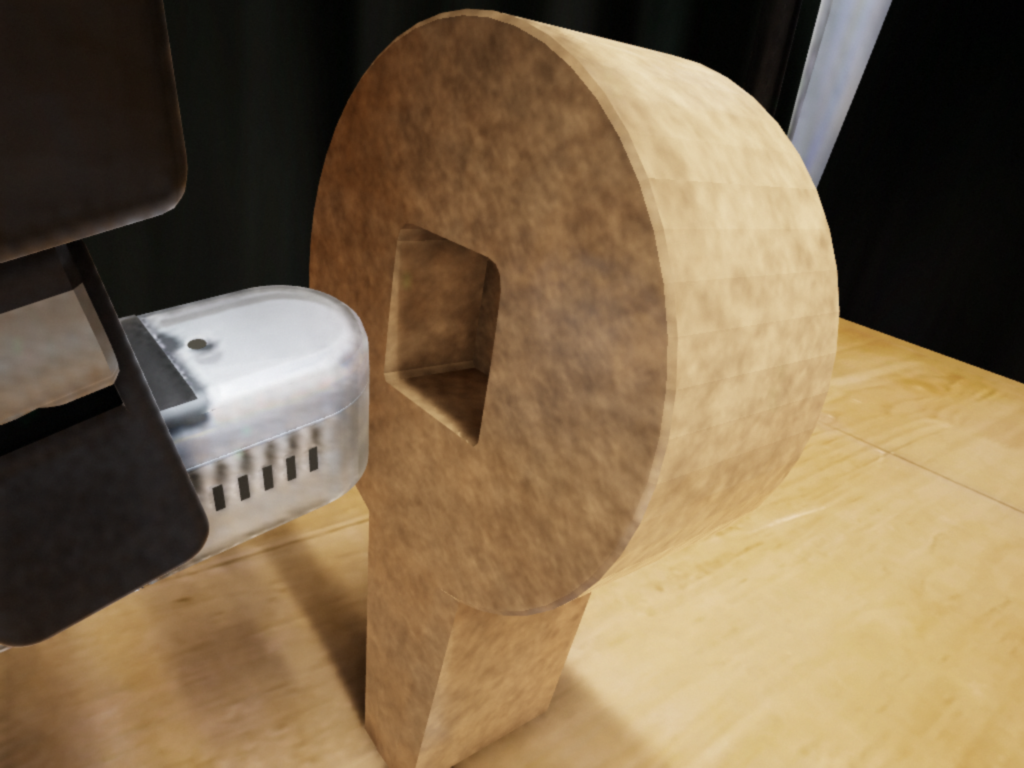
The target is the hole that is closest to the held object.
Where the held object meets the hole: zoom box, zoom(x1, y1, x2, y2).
zoom(80, 188, 660, 768)
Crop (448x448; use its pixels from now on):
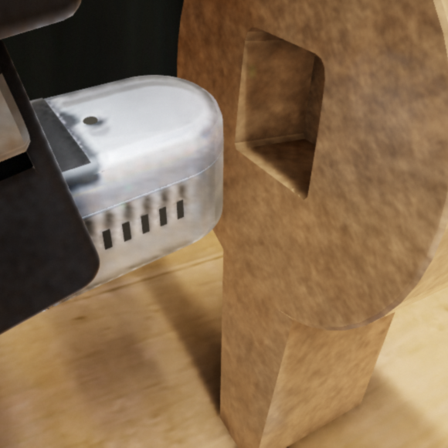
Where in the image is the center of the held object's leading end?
x=214, y=142
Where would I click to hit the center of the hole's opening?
x=275, y=109
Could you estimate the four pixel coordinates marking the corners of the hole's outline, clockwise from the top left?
x=246, y=22, x=329, y=59, x=306, y=202, x=234, y=147
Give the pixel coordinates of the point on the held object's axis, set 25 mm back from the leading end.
x=82, y=188
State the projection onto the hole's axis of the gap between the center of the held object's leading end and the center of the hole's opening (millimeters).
14 mm
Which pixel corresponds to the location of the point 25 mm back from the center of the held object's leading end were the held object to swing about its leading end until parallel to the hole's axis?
x=77, y=161
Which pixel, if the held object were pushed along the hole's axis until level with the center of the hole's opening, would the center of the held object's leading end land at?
x=273, y=133
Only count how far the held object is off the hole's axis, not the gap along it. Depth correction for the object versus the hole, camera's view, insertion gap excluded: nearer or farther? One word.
nearer
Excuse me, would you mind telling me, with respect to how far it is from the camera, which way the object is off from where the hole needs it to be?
Too far from the camera
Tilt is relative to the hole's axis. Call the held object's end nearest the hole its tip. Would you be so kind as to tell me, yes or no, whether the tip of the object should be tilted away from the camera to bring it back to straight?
Yes
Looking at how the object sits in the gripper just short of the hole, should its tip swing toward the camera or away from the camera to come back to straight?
Its tip should swing 3° away from the camera.
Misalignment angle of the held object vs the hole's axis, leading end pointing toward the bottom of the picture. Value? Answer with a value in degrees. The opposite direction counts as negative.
-10
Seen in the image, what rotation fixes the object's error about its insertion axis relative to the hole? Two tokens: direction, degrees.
anticlockwise 10
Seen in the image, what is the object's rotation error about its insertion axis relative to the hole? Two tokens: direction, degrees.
clockwise 10
